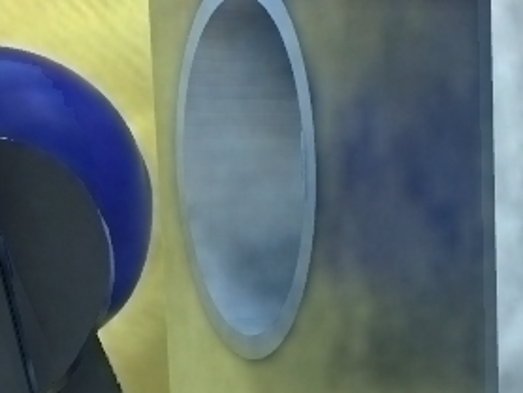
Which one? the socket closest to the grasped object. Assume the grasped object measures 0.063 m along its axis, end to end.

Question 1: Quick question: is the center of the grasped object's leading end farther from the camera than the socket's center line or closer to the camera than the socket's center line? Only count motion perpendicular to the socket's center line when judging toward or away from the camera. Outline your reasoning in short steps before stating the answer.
Leading end at (144, 160), socket at (238, 168)
Gap along the axis ≈ 9.2 mm
Pushed straight in, it lands at (214, 160)
Its miss has a component of 24.4 px farther from the camera
Scale that way ≈ 3.09 px/mm
Offset = 24.4 / 3.09 = 7.9 mm
Answer: Farther

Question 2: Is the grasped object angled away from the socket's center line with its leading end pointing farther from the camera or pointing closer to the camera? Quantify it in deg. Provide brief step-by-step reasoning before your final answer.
If it were straight, the grasped object would be seen about 71° from end-on
It's seen about 94° from end-on
Its tail end leans 94 - 71 = 23° farther from the camera, so its leading end points closer to the camera
Answer: Closer, 23°

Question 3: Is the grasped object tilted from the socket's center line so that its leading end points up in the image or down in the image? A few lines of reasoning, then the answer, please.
Leading end at (144, 160)
10 mm back along its center line: (66, 184)
If it were straight, that would be at (64, 160)
The difference has a component of 24.6 px down in the image
At about 8.44 px/mm, that's 24.6 / 8.44 = 2.9 mm
Its tail end leans asin(2.9 / 10) = 17° that way, so its leading end points up in the image
Answer: Up
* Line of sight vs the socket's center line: 67°
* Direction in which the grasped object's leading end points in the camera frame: [0.95, -0.30, 0.01]
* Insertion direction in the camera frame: [0.89, -0.10, 0.45]
